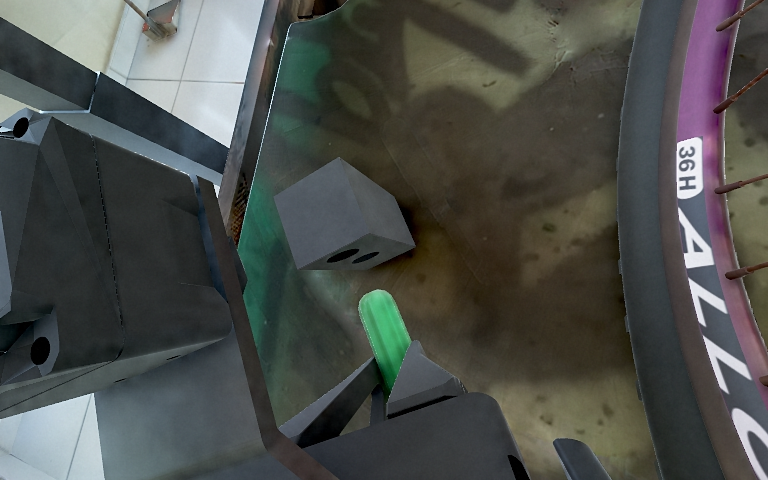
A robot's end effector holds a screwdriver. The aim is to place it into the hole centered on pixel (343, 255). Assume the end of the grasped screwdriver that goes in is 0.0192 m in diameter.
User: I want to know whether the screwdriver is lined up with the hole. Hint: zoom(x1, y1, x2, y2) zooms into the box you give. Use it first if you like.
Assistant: zoom(250, 160, 490, 400)
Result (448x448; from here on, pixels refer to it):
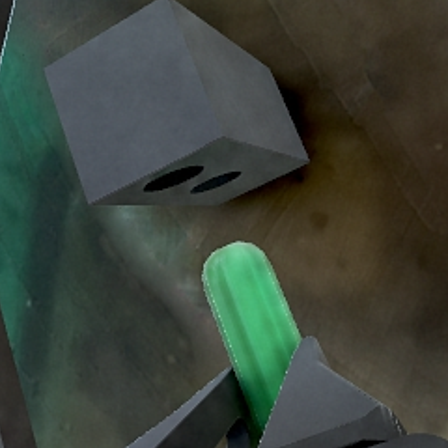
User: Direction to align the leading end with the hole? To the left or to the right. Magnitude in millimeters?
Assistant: left, 7 mm
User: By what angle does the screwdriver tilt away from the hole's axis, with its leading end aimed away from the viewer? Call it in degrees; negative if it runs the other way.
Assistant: +1.8
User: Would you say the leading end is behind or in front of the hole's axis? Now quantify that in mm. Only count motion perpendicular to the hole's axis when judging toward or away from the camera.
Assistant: Hard to tell from this view: probably between 22 mm in front and 11 mm in front. I'd look again from closer, or from another side.
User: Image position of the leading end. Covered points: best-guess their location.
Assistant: [225, 246]
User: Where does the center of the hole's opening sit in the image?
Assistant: [173, 179]
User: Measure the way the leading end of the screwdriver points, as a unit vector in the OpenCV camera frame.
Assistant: [-0.38, -0.89, 0.25]
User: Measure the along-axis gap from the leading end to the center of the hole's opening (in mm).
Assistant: 27 mm
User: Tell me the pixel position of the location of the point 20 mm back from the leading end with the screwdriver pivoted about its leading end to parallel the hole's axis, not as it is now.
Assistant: [252, 315]
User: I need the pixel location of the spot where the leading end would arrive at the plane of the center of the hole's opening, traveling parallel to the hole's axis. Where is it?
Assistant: [192, 158]
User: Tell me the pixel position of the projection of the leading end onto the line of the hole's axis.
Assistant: [203, 259]
